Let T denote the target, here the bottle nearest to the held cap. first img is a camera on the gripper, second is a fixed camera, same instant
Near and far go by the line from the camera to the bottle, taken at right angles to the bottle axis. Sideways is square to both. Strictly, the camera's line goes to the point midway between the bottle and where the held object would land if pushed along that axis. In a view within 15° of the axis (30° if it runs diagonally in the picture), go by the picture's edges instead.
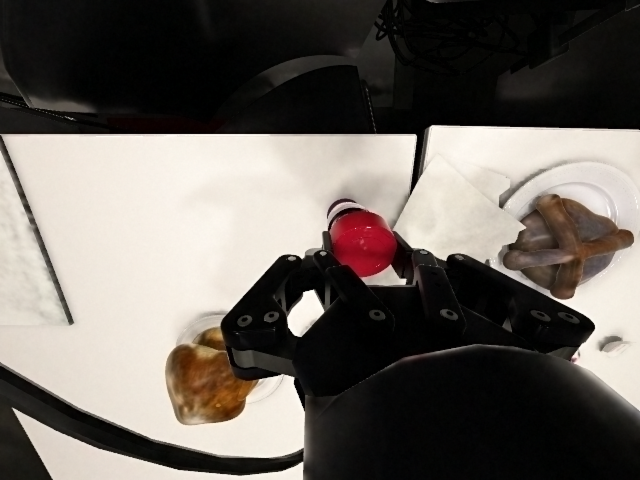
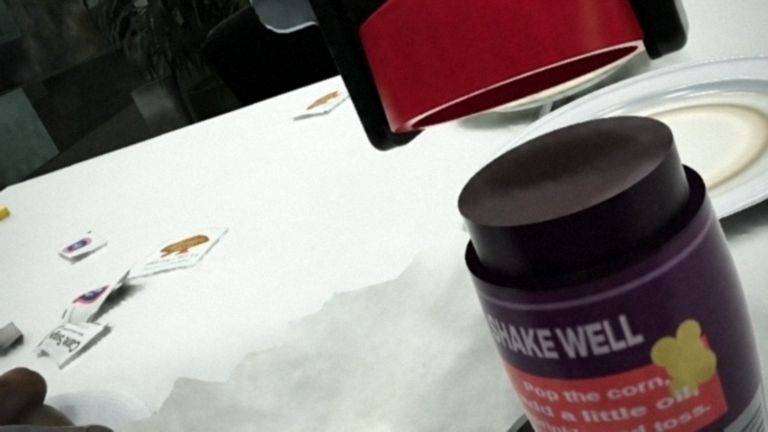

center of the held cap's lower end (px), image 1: [358, 238]
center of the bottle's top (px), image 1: [354, 235]
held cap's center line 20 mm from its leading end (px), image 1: [363, 254]
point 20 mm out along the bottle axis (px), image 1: [357, 242]
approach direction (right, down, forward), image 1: [0.03, -0.27, 0.96]
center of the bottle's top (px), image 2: [560, 167]
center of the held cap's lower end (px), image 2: [522, 89]
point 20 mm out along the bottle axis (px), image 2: [525, 71]
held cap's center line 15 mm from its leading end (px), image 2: [495, 10]
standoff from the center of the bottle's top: 17.9 mm
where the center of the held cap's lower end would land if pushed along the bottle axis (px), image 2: [553, 175]
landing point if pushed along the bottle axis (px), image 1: [355, 232]
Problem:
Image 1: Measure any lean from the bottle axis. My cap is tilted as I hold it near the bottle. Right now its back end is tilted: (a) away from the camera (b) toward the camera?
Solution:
a
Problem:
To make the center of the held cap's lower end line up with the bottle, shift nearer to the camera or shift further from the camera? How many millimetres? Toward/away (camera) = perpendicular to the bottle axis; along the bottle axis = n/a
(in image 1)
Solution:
further, 1.9 mm
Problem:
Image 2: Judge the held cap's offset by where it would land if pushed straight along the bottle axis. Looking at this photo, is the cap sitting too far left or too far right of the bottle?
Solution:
It's sitting too far left.
